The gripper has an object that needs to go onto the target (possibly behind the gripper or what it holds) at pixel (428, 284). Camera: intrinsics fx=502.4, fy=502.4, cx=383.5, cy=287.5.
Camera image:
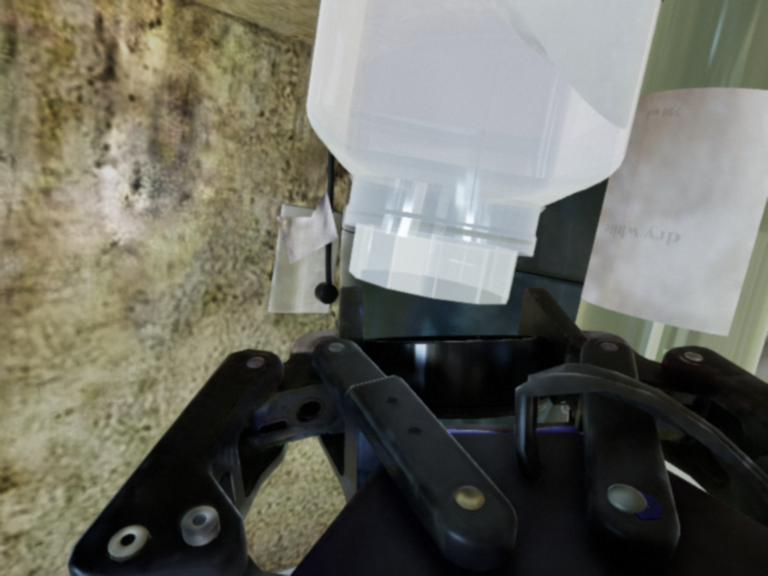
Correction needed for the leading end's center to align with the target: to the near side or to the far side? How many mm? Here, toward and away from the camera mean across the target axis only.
Hard to tell from this view: probably between 2.0 mm to the near side and 8.0 mm to the far side. A closer look or another angle would help.
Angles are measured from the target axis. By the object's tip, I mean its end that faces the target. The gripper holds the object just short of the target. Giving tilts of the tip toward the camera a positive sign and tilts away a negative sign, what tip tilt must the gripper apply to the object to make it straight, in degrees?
+11°
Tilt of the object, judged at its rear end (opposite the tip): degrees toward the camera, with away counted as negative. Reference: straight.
11°
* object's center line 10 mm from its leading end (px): [452, 371]
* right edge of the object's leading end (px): [543, 336]
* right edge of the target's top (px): [510, 300]
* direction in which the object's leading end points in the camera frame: [-0.02, -1.00, 0.07]
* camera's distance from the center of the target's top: 15.3 cm
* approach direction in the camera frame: [0.17, -0.97, -0.15]
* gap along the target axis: 14.7 mm
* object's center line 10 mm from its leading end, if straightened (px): [445, 369]
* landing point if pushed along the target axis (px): [460, 291]
